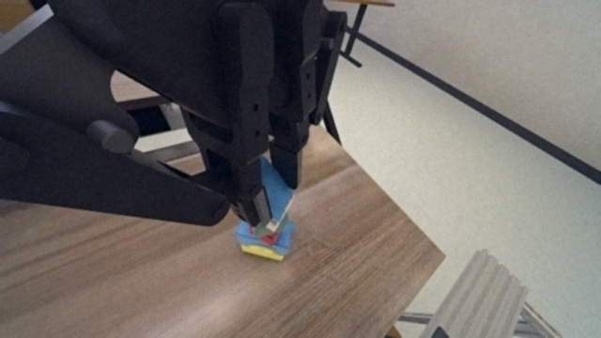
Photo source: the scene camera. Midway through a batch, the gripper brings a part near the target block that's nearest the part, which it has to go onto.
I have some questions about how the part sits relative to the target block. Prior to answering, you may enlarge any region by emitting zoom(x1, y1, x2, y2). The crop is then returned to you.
zoom(200, 170, 300, 270)
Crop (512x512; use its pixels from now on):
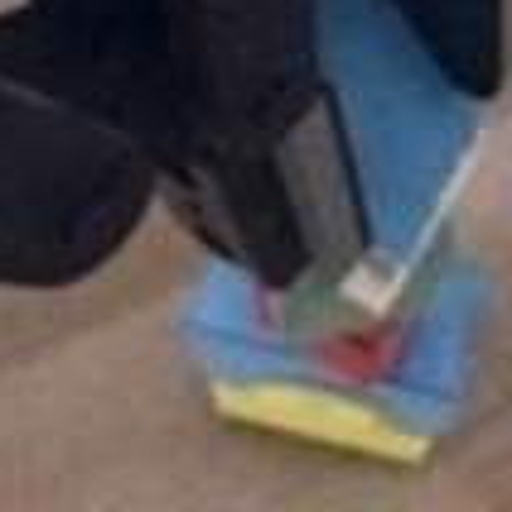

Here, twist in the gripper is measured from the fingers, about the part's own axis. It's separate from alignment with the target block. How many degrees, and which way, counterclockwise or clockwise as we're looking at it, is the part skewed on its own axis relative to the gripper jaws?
13 degrees counterclockwise

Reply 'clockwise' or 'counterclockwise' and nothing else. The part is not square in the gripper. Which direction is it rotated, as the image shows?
counterclockwise

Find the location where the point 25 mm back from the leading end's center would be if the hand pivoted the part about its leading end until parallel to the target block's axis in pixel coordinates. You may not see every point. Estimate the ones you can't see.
[368, 59]

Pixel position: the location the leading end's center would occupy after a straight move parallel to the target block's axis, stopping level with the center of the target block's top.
[359, 157]

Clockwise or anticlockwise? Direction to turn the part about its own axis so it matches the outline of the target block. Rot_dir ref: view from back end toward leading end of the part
Clockwise

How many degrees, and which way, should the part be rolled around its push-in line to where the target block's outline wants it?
6° clockwise.

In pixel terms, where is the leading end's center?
[360, 147]

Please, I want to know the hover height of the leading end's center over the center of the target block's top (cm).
0.32 cm

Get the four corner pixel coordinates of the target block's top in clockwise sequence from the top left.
[336, 43], [489, 125], [389, 287], [218, 188]

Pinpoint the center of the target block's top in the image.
[360, 155]

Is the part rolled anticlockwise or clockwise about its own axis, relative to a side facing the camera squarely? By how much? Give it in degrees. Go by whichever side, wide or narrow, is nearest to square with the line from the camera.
Clockwise, 22°

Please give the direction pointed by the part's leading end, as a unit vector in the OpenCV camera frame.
[-0.17, 0.60, 0.78]

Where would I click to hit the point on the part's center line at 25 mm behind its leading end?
[367, 58]
